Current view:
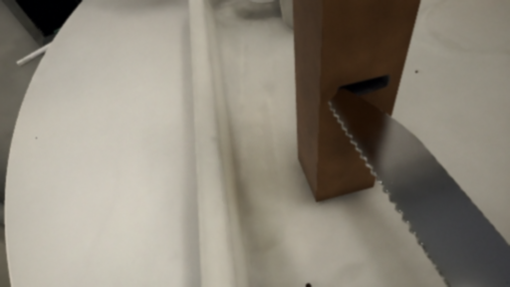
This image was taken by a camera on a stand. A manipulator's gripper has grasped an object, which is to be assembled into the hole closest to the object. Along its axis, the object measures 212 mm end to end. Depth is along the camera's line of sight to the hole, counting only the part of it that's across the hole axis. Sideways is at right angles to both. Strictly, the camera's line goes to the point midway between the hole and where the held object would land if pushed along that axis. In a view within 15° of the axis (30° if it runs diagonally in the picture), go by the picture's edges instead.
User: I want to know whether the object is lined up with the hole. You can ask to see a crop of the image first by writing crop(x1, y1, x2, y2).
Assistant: crop(280, 30, 470, 220)
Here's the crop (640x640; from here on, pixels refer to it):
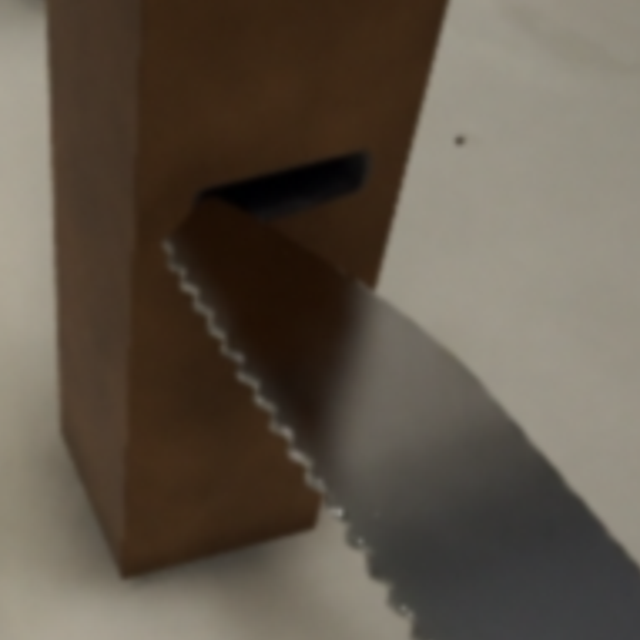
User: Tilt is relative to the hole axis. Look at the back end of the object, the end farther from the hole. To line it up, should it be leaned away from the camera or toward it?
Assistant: Toward it
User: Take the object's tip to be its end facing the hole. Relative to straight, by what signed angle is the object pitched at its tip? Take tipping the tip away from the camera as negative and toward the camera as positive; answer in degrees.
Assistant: +3°
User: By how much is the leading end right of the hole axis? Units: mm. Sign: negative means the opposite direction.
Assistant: -7
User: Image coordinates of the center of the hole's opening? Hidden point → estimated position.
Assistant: (281, 194)
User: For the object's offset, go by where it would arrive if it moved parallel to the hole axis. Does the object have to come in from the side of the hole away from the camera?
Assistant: No
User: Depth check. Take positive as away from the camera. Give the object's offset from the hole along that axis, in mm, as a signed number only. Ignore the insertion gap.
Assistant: -10
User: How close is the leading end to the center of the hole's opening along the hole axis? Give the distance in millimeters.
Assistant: 4 mm
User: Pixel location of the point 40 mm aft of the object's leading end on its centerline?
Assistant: (448, 540)
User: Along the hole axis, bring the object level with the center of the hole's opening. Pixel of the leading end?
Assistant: (184, 177)
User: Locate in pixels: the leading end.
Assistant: (201, 203)
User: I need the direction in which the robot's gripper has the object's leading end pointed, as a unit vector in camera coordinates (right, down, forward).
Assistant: [-0.30, -0.71, 0.64]
